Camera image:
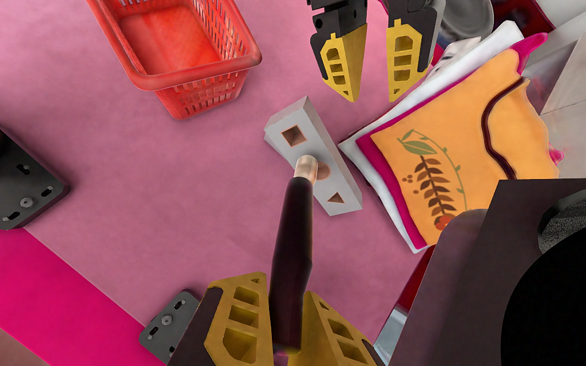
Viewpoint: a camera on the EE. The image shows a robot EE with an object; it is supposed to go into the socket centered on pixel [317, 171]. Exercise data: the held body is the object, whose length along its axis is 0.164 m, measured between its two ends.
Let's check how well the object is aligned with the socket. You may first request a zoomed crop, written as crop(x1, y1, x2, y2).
crop(240, 100, 380, 240)
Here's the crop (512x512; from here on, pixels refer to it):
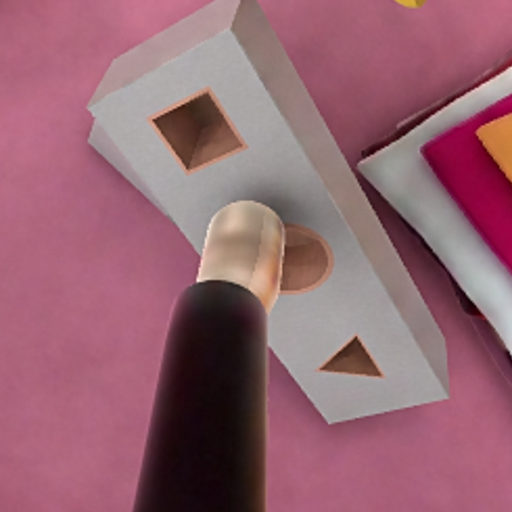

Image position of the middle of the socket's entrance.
[284, 260]

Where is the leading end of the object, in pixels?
[245, 233]

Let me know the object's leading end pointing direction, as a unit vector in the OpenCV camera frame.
[0.10, -0.54, 0.83]

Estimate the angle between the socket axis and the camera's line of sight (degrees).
41

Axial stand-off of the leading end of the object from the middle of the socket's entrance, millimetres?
12.7 mm

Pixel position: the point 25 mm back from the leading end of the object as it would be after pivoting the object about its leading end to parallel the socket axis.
[234, 289]

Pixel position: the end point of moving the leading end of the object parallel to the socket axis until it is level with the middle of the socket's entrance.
[251, 208]

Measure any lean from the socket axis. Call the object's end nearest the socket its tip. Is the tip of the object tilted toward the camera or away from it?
away

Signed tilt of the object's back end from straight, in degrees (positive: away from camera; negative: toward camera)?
-12°

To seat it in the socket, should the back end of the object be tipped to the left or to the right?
left

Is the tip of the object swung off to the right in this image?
No.

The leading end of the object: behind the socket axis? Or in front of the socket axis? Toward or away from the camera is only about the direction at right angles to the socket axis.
in front

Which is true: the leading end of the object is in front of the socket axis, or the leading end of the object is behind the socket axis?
in front

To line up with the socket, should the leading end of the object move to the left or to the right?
right

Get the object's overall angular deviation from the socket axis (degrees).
13

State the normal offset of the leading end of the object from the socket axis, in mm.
23.6
